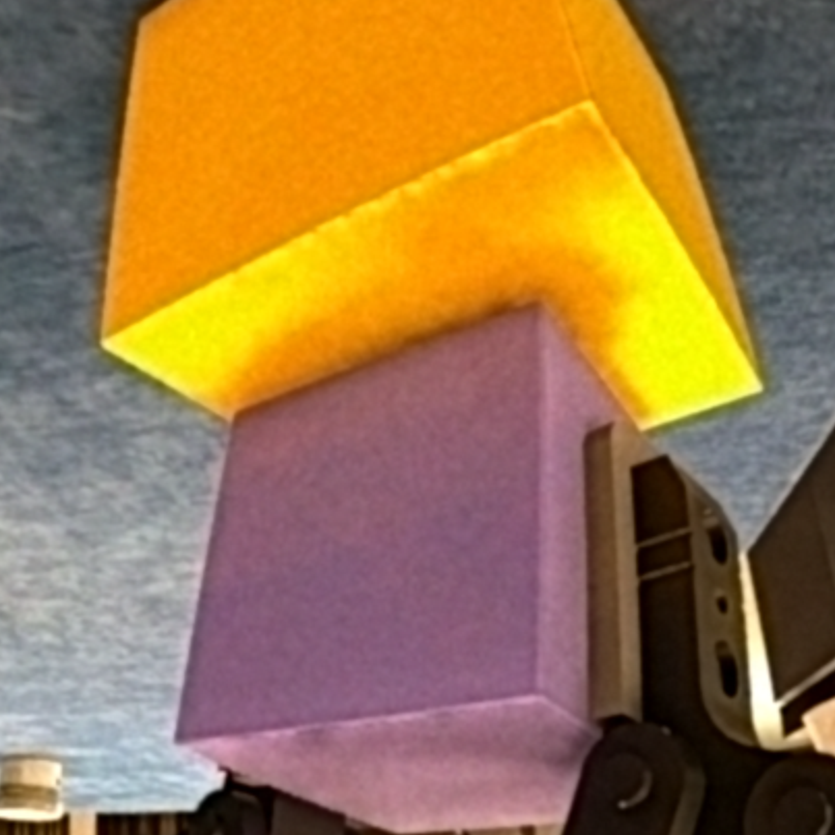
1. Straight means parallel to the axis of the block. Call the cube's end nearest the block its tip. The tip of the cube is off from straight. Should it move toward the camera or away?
toward

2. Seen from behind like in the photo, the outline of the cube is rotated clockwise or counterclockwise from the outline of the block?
counterclockwise

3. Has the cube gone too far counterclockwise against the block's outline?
Yes

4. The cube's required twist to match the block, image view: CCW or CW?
CW

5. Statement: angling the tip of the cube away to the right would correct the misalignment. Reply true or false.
false

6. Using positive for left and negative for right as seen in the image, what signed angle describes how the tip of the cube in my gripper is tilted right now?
-8°

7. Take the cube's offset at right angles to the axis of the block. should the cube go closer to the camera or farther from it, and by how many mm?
closer to the camera, 14.7 mm
